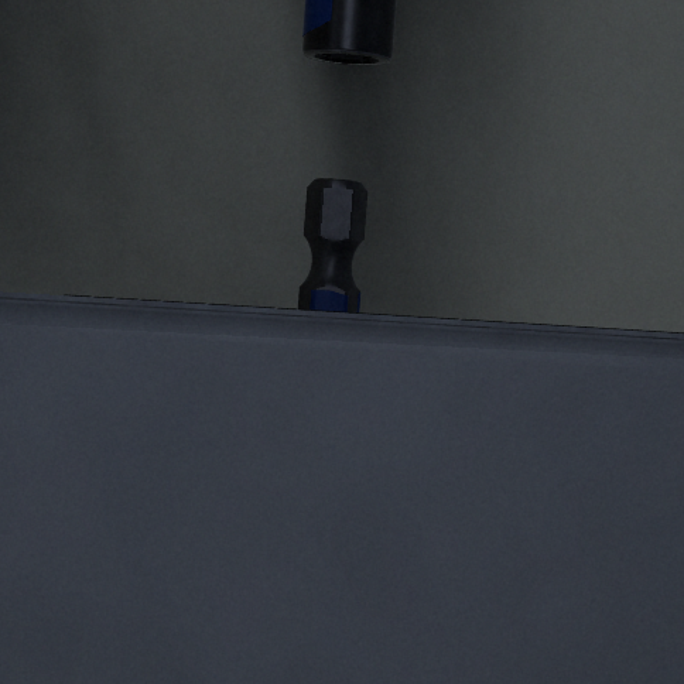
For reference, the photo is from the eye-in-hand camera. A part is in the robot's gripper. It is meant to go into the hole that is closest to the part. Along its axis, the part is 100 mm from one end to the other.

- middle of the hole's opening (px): x=347, y=58
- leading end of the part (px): x=338, y=179
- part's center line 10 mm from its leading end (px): x=331, y=265
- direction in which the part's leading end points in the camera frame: [0.08, -1.00, 0.03]
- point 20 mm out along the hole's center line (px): x=333, y=234
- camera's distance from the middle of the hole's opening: 17.4 cm
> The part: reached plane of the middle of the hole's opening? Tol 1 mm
no
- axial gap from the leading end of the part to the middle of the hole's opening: 14 mm
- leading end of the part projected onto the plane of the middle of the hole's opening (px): x=347, y=64
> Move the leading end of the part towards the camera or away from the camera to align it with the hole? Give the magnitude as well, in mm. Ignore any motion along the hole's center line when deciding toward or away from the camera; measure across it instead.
5 mm towards
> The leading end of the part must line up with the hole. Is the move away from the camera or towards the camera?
towards
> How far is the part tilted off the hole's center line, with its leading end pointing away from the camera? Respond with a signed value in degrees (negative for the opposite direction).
-1
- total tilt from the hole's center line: 1°
